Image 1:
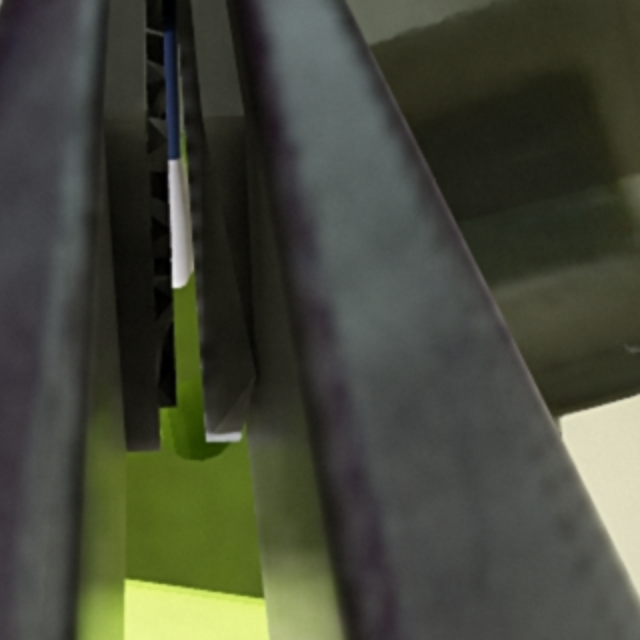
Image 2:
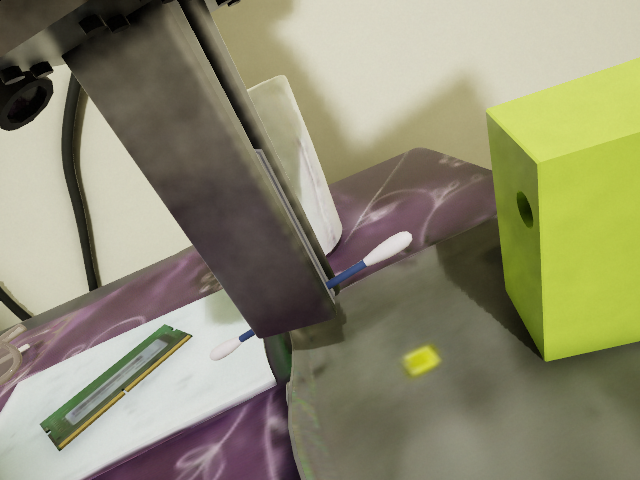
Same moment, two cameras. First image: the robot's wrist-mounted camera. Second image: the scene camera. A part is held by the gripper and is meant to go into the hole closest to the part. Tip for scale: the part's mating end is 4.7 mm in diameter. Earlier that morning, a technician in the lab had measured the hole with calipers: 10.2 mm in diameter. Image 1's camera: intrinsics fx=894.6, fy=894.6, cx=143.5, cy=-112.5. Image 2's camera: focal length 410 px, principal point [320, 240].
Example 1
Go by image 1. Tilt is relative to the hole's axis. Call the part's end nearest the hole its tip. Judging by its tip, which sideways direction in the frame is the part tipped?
Left
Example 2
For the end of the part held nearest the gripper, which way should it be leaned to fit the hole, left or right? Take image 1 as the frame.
left
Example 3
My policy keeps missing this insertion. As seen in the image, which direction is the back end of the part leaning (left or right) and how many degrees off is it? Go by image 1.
Right, 7 degrees
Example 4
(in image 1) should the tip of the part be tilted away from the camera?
yes
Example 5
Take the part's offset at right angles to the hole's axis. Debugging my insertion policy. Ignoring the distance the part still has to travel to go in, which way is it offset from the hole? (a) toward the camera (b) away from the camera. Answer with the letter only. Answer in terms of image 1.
a
